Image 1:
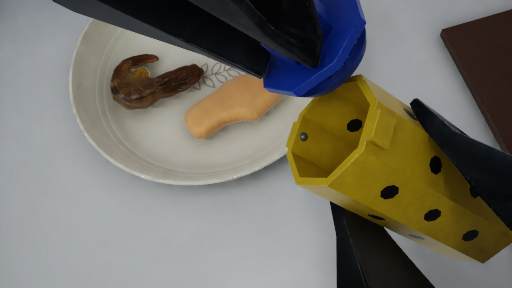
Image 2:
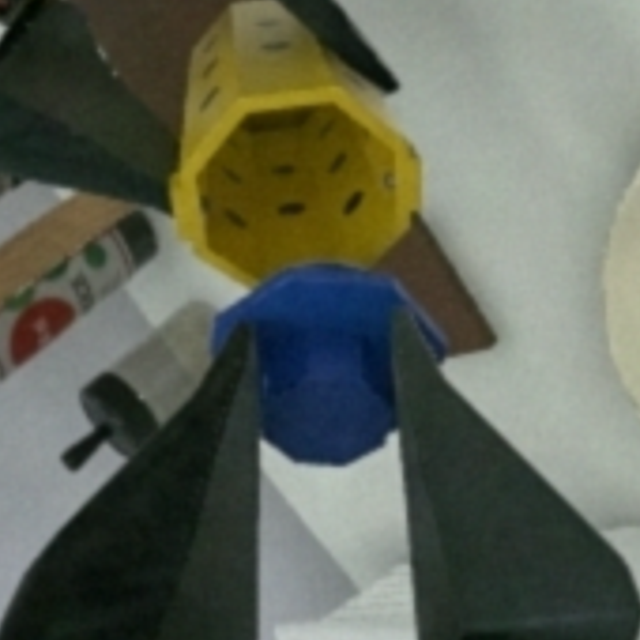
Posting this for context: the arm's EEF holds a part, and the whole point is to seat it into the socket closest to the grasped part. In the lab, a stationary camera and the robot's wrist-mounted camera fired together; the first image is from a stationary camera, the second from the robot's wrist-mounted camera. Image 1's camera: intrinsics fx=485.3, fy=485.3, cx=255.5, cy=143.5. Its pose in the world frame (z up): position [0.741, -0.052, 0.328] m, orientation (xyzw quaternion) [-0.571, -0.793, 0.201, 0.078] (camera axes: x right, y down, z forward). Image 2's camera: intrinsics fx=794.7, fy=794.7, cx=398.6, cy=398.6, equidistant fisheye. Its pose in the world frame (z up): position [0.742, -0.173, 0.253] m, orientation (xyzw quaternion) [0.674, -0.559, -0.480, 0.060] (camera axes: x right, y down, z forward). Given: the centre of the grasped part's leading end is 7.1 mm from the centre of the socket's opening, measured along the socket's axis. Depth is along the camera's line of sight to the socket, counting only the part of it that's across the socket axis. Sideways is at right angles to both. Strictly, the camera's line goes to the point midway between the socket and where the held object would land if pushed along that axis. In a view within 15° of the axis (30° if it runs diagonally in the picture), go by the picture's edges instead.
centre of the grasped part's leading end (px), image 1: (329, 61)
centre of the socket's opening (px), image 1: (327, 130)
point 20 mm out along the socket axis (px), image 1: (288, 107)
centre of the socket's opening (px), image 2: (299, 198)
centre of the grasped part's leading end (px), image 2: (325, 326)
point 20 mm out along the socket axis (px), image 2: (310, 244)
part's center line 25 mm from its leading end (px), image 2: (326, 410)
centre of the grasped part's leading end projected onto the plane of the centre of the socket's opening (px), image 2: (320, 308)
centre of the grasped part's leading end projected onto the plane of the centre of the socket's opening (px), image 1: (342, 69)

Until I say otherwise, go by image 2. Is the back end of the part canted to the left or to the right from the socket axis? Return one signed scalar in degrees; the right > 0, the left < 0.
-8

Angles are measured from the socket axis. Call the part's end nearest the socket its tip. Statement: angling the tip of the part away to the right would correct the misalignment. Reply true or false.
false

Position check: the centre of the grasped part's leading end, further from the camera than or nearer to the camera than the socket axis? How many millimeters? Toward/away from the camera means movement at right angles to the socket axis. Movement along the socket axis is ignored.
further, 27.4 mm

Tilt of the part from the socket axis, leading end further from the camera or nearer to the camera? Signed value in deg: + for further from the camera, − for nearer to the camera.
-4

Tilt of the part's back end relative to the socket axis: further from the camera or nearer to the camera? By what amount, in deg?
further, 4°

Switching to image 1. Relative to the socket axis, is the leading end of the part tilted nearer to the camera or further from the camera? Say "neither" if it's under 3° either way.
further

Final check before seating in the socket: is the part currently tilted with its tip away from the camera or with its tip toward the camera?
It is tilted with its tip 4° away from the camera.
